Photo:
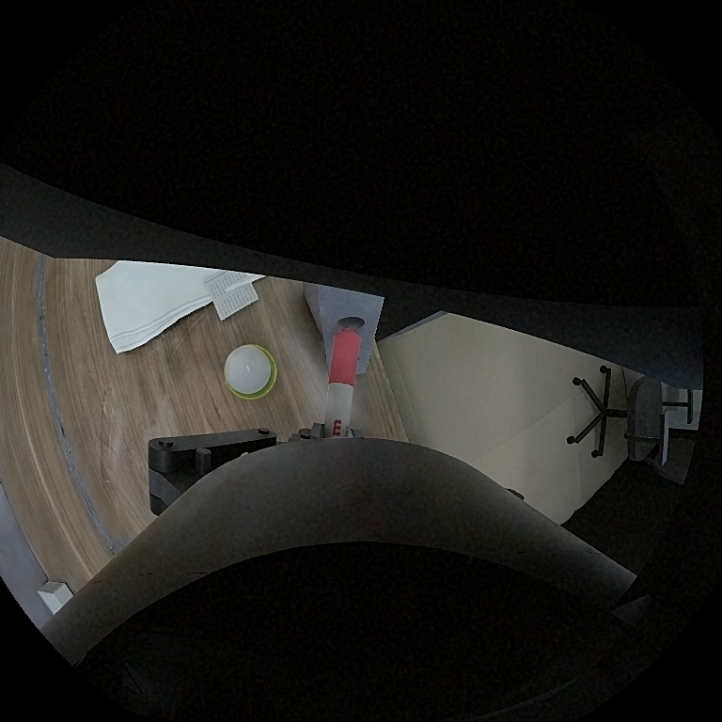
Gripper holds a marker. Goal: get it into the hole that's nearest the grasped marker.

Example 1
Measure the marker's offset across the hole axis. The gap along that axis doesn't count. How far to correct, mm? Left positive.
-1 mm
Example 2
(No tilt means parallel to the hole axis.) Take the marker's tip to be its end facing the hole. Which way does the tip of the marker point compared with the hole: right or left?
Right
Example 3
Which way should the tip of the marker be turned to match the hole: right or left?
Left
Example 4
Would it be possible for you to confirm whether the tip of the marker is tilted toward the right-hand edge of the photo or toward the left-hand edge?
It is tilted toward the right-hand edge.
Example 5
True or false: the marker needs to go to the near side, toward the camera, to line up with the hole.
True
